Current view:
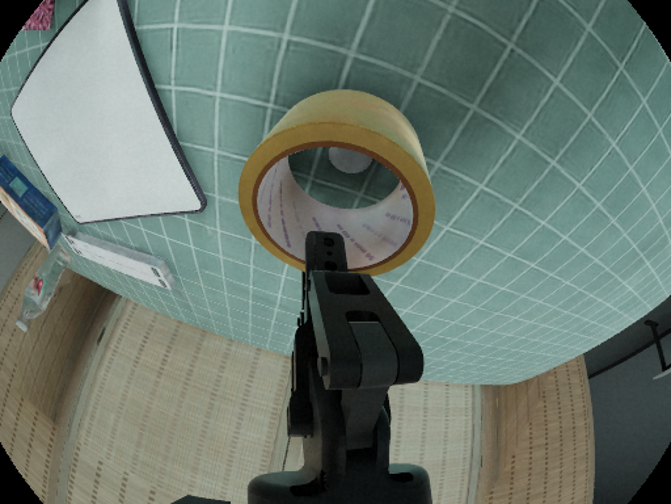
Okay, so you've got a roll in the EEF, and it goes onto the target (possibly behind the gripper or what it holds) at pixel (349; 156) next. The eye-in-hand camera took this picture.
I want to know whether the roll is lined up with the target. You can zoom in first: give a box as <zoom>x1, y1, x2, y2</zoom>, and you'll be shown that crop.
<zoom>230, 0, 480, 250</zoom>
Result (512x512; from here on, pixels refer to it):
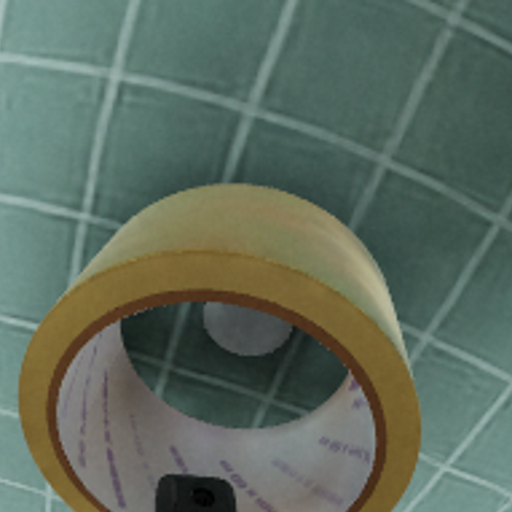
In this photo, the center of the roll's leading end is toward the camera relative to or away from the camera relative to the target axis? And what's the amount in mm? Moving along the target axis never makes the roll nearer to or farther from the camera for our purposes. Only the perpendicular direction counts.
Away, 0.6 mm
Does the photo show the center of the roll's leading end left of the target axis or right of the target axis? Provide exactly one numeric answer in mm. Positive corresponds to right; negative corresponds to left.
-2.0
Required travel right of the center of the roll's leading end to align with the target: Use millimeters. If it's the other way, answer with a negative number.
2.0
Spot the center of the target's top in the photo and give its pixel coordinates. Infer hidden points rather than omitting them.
x=246, y=321
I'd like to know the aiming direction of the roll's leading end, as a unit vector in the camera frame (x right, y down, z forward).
[0.14, -0.74, 0.66]
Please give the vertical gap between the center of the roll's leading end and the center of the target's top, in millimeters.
8.1 mm
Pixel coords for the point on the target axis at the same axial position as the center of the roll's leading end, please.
x=243, y=334
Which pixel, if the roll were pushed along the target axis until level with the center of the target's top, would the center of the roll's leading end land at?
x=240, y=321
